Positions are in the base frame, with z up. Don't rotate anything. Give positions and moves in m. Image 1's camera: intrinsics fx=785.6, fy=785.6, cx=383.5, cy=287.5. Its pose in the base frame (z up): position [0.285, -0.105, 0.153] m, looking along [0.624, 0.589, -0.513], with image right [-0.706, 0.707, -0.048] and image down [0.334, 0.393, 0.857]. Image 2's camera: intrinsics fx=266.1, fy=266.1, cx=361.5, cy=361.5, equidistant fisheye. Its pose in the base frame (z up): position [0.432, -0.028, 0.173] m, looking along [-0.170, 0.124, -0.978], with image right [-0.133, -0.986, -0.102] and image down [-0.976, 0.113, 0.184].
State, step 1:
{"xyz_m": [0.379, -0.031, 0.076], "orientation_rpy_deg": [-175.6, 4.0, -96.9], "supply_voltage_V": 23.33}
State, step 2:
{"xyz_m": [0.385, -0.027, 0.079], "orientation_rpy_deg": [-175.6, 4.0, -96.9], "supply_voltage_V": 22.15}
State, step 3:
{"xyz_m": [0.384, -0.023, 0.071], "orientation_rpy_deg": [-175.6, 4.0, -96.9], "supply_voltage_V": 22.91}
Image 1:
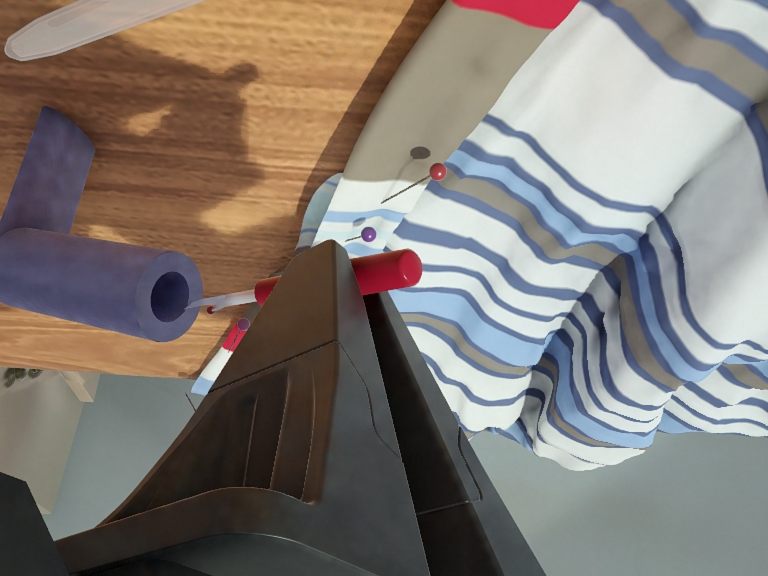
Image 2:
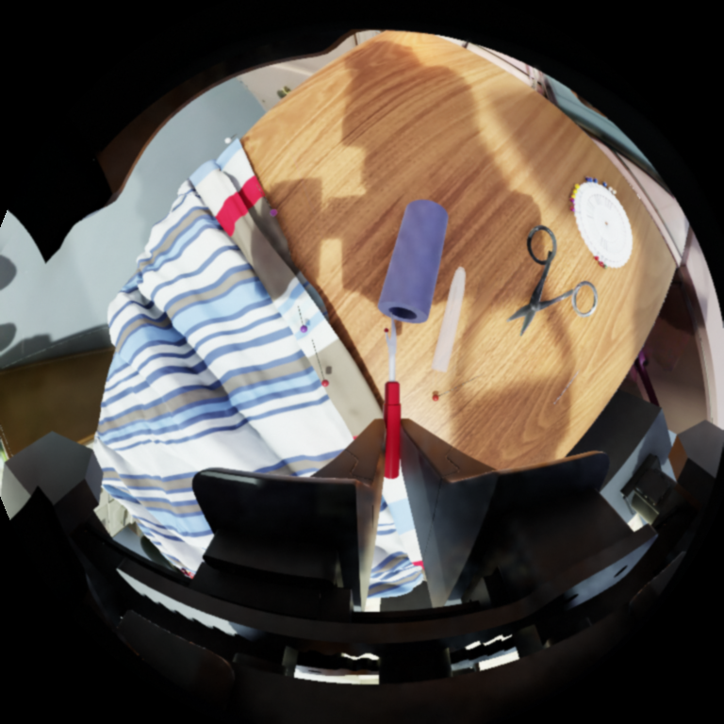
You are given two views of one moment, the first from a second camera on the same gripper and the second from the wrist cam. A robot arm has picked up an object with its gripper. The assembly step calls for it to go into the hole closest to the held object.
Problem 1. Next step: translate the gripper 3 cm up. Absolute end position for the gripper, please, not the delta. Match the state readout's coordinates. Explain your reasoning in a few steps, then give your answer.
Now at [0.384, -0.023, 0.071]
Move by [0.000, 0.000, 0.030]
x: 0.384 + 0.000 = 0.384
y: -0.023 + 0.000 = -0.023
z: 0.071 + 0.030 = 0.101
=> [0.384, -0.023, 0.101]
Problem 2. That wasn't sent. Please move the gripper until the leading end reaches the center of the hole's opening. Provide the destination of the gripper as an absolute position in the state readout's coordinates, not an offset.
[0.383, -0.027, 0.071]
